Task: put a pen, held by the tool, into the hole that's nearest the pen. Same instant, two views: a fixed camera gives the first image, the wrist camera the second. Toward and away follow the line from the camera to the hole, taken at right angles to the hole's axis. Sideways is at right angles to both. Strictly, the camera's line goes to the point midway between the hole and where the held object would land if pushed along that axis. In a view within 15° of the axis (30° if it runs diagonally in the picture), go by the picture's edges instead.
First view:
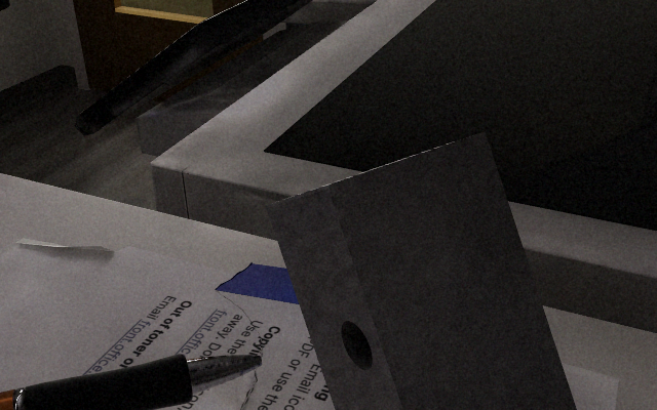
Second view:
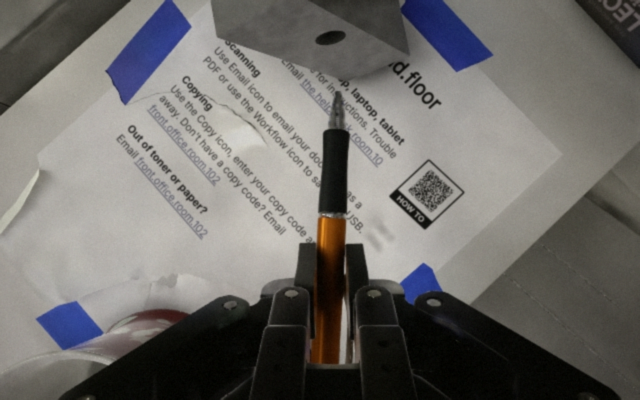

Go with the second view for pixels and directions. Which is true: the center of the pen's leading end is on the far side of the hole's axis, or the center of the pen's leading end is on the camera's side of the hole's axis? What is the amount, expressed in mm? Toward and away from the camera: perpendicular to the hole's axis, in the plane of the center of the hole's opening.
8.6 mm to the camera's side
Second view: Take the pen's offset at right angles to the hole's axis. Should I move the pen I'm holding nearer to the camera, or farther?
I should move it farther.
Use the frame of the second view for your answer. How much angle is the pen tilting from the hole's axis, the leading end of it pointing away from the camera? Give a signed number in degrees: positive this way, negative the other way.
4
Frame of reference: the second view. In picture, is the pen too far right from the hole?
No
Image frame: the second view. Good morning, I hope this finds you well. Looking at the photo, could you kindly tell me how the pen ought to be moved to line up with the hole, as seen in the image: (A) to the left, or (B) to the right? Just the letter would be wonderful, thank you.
B
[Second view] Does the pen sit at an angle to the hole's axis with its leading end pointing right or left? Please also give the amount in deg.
13 degrees right
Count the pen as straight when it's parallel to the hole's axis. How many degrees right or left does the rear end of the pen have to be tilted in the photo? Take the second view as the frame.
13° right.
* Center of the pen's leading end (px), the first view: [260, 360]
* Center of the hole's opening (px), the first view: [356, 345]
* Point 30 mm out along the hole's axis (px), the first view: [259, 392]
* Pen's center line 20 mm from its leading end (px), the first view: [179, 379]
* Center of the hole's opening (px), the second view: [330, 38]
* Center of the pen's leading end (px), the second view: [338, 91]
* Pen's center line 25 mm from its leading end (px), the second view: [335, 148]
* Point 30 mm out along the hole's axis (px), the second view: [342, 101]
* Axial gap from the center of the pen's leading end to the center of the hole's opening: 28.0 mm
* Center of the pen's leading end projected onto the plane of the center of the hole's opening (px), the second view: [326, 30]
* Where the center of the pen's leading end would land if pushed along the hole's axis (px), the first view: [352, 317]
